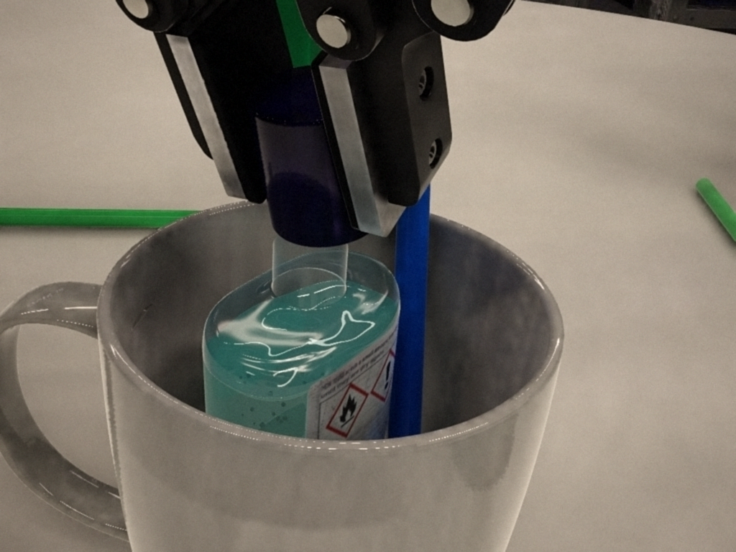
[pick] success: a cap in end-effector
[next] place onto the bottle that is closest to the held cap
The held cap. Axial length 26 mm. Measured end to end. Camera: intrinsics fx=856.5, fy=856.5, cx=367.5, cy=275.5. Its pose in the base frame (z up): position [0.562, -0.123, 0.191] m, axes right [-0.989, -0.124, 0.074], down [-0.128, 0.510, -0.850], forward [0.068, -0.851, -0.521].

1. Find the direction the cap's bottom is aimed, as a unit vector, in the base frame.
[-0.14, -0.15, -0.98]
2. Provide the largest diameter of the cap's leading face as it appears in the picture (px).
114 px
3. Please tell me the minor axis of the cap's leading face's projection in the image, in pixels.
65 px
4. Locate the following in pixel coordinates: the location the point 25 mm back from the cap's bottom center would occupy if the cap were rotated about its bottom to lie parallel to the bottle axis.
(335, 90)
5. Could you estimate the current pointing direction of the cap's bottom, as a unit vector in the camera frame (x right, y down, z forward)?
[0.09, 0.78, 0.63]
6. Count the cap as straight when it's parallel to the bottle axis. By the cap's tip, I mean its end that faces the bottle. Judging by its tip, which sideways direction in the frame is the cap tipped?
Right
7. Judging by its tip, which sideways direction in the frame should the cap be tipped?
Left
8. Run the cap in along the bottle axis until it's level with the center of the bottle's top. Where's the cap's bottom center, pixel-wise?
(324, 288)
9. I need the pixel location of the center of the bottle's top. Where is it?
(307, 286)
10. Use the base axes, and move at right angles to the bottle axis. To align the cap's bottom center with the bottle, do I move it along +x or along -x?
+x
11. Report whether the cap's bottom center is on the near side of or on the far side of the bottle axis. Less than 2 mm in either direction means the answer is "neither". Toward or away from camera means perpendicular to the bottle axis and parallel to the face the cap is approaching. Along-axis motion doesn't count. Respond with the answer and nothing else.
neither
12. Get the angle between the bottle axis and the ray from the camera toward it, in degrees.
58°
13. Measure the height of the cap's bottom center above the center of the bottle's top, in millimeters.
17.3 mm
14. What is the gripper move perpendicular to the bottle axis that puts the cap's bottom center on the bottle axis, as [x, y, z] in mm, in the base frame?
[3.4, -0.2, 0.0]
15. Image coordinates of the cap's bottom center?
(328, 214)
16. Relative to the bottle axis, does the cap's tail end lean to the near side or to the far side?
Near side
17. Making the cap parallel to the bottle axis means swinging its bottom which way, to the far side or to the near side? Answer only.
Near side
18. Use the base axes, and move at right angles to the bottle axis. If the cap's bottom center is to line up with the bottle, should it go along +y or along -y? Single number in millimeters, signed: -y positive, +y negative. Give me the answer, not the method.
0.2
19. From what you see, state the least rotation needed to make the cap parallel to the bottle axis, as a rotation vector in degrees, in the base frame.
[9, -8, 0]
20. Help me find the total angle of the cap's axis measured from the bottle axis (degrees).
12°
